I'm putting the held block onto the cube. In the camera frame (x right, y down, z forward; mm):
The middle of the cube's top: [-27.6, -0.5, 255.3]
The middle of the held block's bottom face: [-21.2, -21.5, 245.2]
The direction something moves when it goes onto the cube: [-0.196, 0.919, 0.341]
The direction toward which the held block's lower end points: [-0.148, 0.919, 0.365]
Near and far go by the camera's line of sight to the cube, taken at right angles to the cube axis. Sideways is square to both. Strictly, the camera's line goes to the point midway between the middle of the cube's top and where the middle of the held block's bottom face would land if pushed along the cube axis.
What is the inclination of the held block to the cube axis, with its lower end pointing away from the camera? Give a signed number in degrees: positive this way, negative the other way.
1

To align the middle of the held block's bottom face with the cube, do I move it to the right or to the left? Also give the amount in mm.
1.6 mm left

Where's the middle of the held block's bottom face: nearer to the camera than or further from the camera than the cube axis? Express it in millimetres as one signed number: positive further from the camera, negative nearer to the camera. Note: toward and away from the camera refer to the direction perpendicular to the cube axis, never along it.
-2.2

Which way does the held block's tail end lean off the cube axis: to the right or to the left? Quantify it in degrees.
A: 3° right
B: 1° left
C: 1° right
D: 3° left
D
